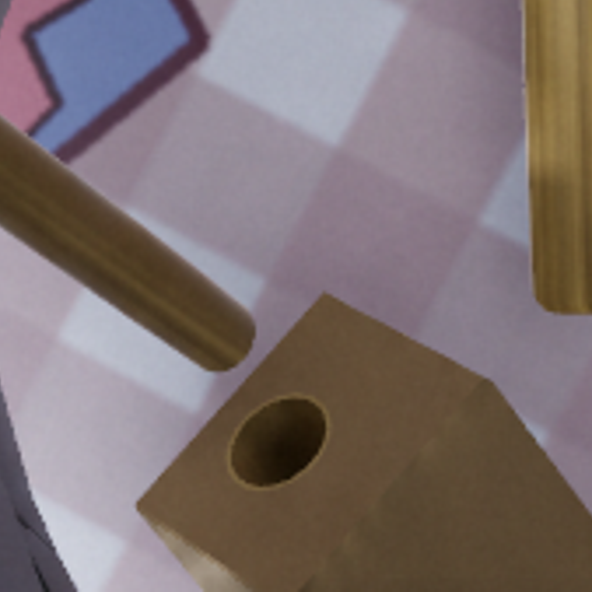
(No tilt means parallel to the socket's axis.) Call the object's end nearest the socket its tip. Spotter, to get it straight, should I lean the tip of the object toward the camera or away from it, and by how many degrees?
Toward the camera, 15.5°
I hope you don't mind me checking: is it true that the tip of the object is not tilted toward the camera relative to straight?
Yes
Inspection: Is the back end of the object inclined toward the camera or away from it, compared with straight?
The back end is inclined 15.5° toward the camera.
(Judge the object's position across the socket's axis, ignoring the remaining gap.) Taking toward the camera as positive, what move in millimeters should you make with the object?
-7 mm
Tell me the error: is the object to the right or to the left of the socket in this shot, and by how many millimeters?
To the right, 2 millimeters
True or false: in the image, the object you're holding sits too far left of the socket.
False
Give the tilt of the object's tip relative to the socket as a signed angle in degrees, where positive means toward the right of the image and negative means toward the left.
+9.5°
